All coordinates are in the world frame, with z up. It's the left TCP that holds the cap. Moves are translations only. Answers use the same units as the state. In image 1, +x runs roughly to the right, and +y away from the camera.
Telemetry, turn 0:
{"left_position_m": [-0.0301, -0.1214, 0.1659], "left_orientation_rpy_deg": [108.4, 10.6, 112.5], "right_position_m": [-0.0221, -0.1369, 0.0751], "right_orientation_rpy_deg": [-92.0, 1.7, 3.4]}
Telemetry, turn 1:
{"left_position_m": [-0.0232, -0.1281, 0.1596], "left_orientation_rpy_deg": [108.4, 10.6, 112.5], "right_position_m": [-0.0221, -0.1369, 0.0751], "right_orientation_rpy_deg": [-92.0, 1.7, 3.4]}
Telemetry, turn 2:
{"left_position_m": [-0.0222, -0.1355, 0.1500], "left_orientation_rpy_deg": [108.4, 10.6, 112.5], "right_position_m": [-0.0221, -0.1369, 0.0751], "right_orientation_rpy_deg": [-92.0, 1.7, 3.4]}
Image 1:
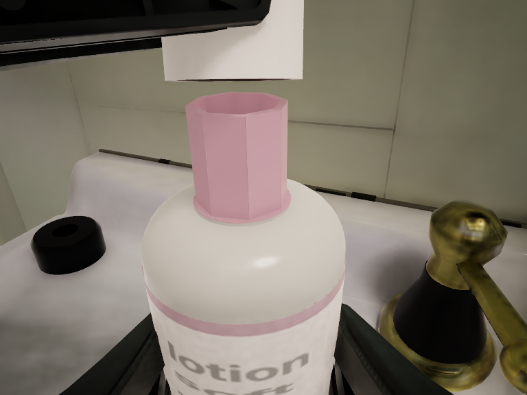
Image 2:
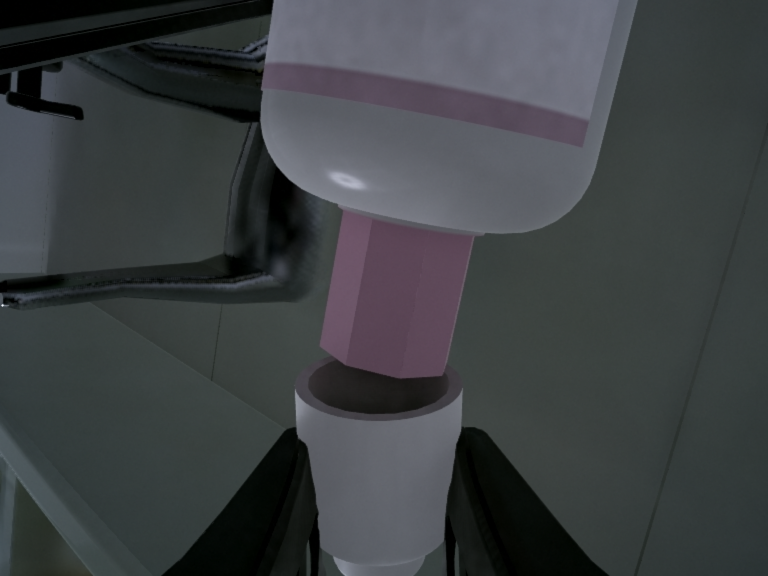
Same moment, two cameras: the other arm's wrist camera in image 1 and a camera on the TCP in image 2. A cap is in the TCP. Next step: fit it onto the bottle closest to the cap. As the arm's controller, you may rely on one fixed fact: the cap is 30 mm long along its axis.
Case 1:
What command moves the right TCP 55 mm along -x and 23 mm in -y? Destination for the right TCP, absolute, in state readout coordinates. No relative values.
[-0.0771, -0.1599, 0.0751]
